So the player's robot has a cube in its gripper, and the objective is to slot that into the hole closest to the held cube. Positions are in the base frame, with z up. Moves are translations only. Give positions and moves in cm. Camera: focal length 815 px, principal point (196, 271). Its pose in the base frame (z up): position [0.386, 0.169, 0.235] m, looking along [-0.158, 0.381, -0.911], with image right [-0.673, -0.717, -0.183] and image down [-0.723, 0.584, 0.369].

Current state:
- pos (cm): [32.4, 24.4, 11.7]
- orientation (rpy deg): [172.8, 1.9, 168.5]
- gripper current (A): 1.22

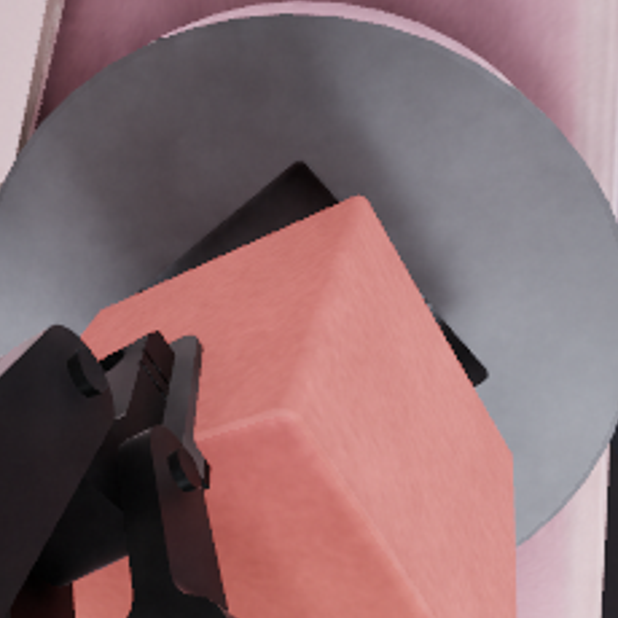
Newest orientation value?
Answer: [172.8, 1.9, 168.5]
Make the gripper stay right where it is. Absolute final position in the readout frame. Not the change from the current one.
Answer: [32.4, 24.4, 11.7]
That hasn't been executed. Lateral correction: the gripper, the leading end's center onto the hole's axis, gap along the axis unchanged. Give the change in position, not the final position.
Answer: [-0.3, 1.0, 0.0]
